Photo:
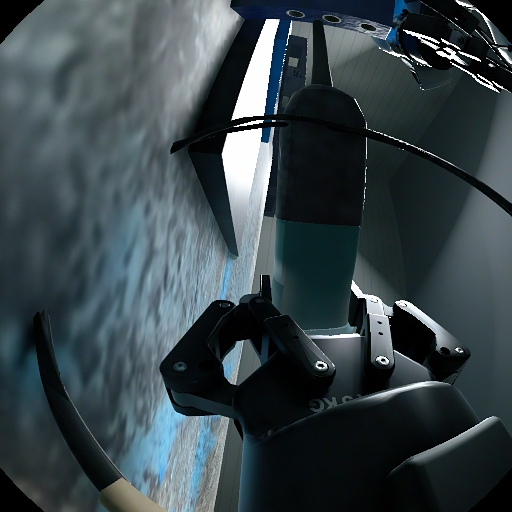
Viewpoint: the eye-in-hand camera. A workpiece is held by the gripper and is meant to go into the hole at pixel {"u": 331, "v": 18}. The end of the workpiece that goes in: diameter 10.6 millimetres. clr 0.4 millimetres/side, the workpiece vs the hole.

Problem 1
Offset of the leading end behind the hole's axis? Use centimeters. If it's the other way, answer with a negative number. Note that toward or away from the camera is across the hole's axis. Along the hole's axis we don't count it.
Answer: +0.18

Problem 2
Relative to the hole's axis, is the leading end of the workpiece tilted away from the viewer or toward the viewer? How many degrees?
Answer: 19° away

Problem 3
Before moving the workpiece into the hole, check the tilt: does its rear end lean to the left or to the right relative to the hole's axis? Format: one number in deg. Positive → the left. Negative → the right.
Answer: -10
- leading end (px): (317, 23)
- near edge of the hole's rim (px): (332, 16)
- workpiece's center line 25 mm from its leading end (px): (319, 47)
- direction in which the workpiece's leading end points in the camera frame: [0.03, -0.96, -0.27]
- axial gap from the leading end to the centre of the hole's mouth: 0.56 cm
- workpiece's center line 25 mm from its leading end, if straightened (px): (312, 51)
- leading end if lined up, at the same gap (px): (330, 24)
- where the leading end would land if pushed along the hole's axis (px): (318, 17)
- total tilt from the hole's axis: 22°
